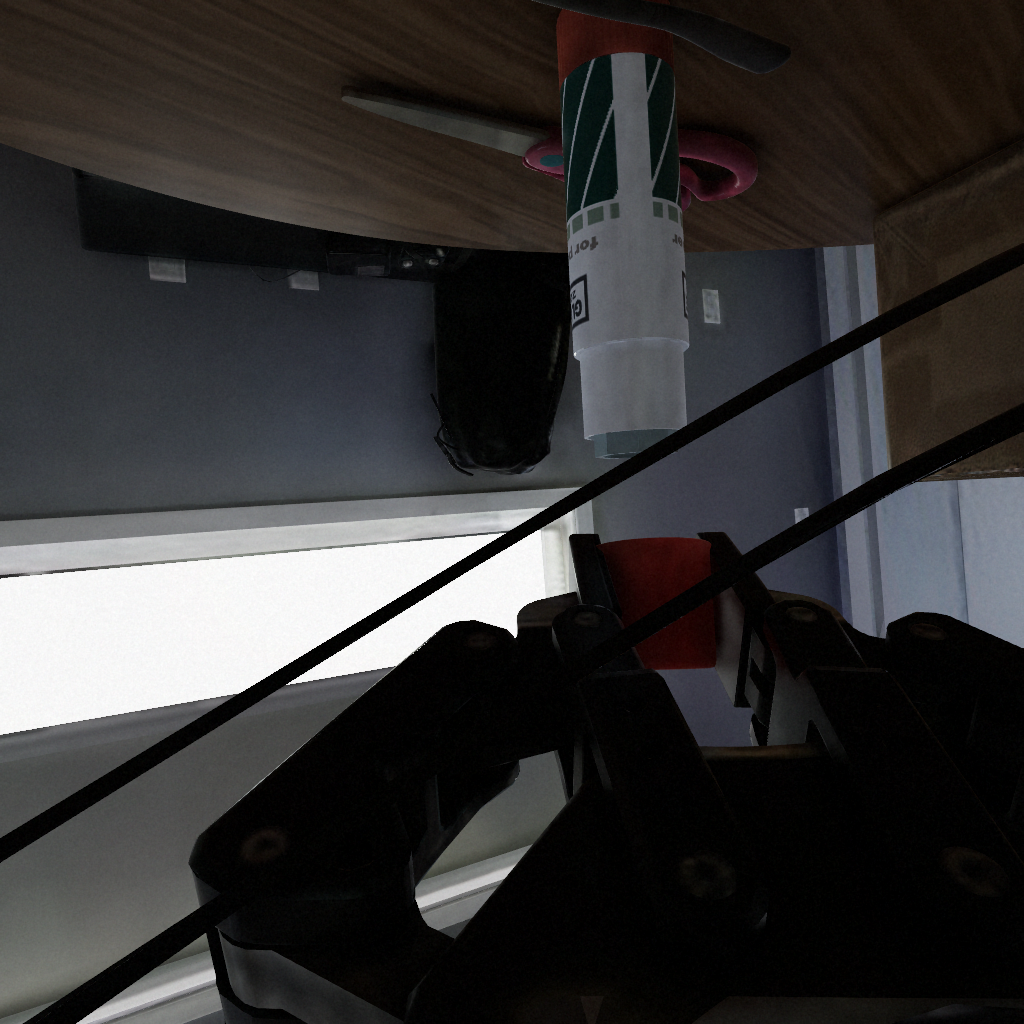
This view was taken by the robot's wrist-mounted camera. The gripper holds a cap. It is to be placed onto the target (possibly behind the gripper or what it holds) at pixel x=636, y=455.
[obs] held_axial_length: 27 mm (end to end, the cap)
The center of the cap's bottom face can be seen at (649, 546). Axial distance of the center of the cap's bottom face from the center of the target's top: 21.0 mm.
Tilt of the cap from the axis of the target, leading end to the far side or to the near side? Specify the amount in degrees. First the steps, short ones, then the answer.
If it were straight, the cap would be seen about 93° from end-on
It's seen about 82° from end-on
Its tail end leans 93 - 82 = 11° to the near side, so its leading end points to the far side
Final answer: 11° to the far side
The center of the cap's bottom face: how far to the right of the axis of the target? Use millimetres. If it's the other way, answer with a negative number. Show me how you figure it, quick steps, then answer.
Leading end at (649, 546), target at (636, 455)
Gap along the axis ≈ 21.0 mm
Pushed straight on, it lands at (645, 452)
Its miss has a component of 9.0 px right
Scale that way ≈ 4.48 px/mm
Offset = 9.0 / 4.48 = 2.0 mm
Final answer: 2.0
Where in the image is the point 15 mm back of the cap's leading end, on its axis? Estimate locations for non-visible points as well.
(654, 614)
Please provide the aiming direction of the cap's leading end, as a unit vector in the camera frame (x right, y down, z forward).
[-0.02, -0.98, 0.20]
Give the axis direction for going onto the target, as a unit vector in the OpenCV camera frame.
[-0.05, -1.00, 0.01]
